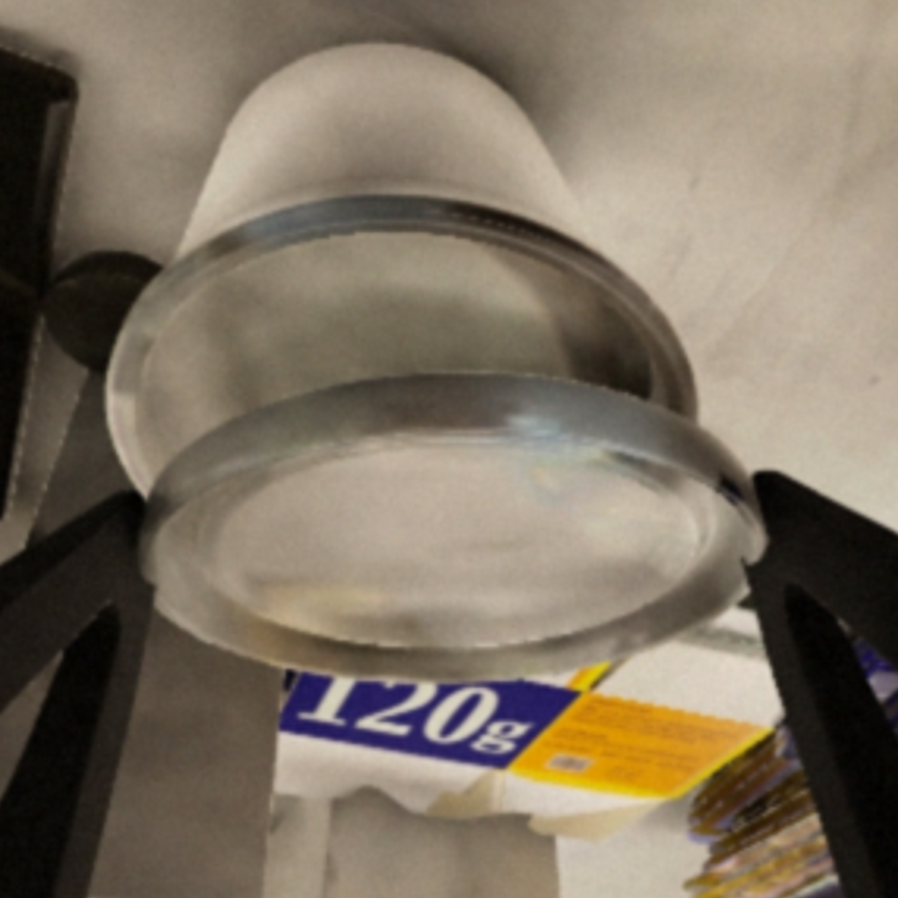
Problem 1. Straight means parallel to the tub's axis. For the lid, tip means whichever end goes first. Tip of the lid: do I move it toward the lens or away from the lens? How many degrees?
Away from the lens, 10.2°
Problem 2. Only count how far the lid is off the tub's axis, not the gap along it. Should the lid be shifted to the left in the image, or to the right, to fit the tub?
It should be shifted to the left.
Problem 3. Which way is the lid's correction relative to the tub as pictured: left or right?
Left
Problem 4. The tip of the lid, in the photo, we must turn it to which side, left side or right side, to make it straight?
right
